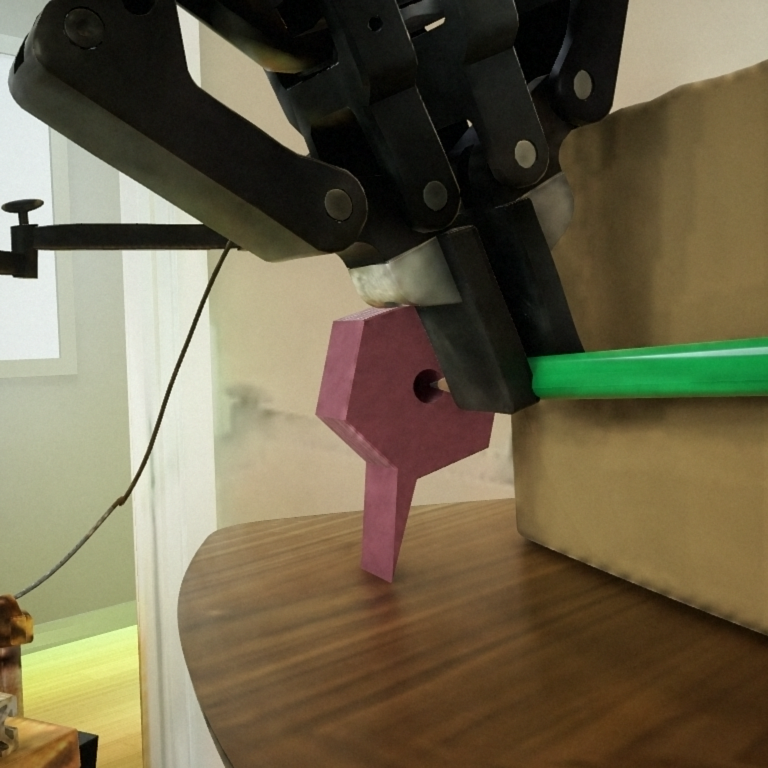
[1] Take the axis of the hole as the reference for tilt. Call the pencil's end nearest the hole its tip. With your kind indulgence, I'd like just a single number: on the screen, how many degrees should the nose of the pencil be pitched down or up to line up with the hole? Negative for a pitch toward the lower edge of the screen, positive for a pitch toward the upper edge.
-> +4°
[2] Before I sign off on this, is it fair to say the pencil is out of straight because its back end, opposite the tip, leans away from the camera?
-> No
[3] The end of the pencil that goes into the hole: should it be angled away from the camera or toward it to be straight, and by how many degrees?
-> Toward the camera, 2°
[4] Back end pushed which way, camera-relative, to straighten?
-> Away from the camera.
